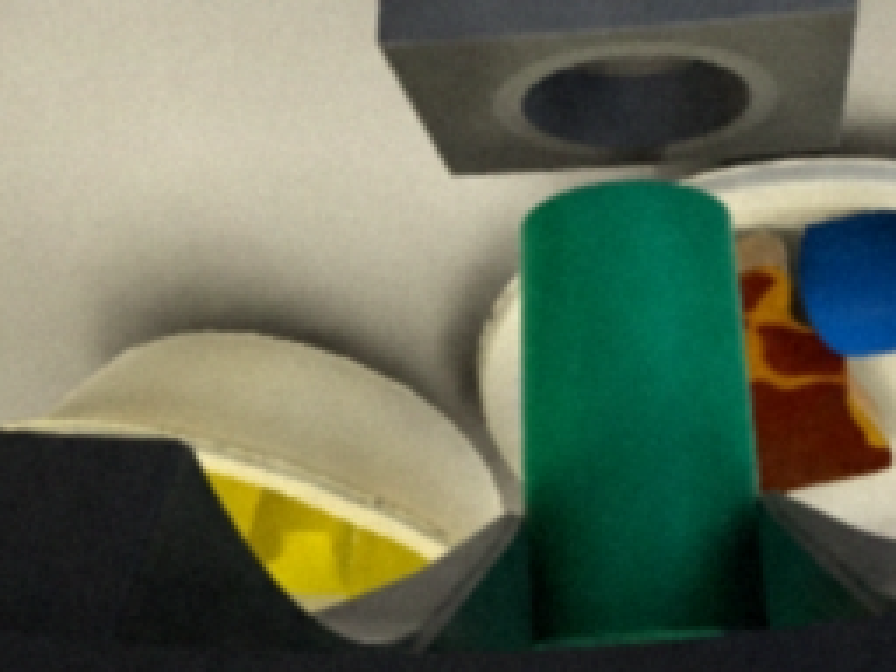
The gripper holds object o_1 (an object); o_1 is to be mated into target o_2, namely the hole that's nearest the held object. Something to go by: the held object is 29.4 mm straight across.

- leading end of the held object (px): [626, 226]
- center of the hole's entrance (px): [636, 104]
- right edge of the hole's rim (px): [751, 98]
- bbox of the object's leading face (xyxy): [519, 177, 731, 268]
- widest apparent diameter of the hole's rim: 230 px
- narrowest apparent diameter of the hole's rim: 92 px
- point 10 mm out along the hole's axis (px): [639, 172]
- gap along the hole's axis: 13.9 mm
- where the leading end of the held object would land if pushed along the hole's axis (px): [622, 135]
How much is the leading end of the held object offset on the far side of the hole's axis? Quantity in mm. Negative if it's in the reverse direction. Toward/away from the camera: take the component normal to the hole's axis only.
+10.8
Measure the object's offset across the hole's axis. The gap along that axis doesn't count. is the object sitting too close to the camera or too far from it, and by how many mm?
too far from the camera, 10.8 mm
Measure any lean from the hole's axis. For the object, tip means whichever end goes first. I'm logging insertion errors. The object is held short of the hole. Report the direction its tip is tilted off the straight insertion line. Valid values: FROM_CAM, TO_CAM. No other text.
FROM_CAM
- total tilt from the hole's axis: 7.1°
